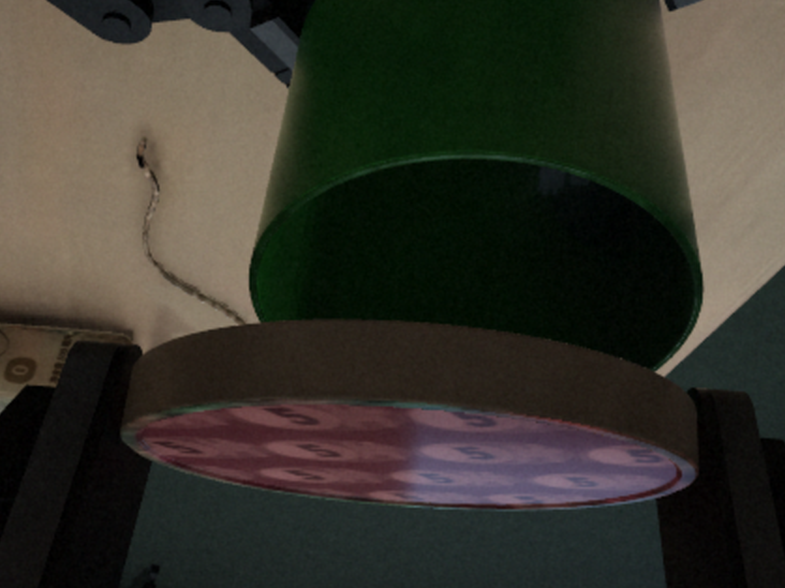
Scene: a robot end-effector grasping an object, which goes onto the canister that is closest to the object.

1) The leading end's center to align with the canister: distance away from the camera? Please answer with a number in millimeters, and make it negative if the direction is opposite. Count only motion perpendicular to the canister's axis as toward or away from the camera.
+5.6
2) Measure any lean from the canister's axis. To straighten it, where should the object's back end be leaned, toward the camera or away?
It should be leaned toward the camera.
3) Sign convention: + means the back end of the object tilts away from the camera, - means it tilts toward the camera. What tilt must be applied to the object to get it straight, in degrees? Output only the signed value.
-14.9
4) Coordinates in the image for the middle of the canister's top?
[476, 315]
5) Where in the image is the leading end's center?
[418, 409]
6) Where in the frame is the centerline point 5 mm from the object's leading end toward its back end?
[415, 447]
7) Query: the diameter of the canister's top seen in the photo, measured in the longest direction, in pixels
458 px
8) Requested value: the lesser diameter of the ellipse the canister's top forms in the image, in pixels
264 px
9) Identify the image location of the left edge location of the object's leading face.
[145, 391]
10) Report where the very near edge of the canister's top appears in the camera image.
[489, 155]
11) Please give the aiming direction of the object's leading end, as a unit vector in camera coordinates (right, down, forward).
[0.05, -0.93, 0.36]
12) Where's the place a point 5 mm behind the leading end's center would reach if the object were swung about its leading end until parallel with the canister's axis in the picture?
[416, 444]
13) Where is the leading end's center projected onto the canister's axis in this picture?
[473, 431]
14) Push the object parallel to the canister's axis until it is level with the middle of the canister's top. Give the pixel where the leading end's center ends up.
[426, 291]
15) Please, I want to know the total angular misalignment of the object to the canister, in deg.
15.0°
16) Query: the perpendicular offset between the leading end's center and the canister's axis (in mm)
9.3 mm
